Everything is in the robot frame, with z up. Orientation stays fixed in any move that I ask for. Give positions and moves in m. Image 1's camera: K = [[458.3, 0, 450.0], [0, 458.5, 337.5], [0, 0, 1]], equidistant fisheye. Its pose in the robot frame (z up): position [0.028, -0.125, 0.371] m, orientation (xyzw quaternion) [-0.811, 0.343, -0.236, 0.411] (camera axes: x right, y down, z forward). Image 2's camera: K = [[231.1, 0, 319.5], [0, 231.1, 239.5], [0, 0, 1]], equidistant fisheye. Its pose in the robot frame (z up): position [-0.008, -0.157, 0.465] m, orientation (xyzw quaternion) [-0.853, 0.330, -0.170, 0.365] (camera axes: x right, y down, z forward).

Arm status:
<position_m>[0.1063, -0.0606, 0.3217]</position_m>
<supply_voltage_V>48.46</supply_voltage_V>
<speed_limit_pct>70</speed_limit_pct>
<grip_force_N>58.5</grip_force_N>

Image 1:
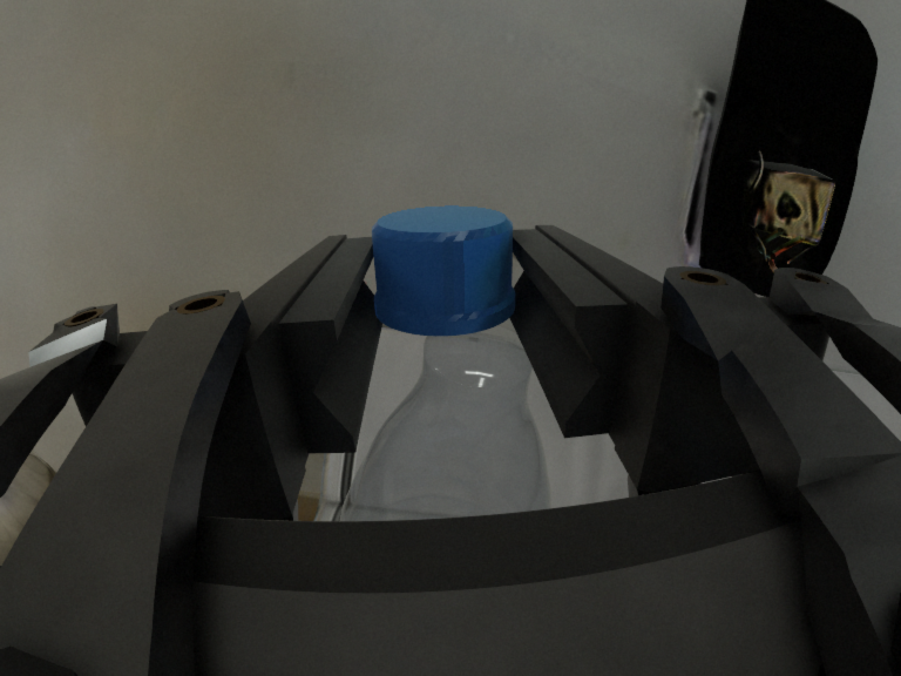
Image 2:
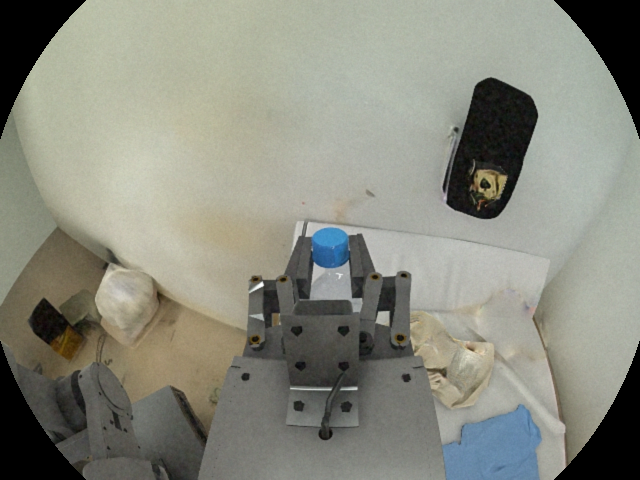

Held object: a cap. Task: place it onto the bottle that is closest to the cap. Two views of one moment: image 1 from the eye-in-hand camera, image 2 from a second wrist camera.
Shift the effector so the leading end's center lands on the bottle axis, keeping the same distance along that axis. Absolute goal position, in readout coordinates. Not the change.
[0.1070, -0.0717, 0.3217]
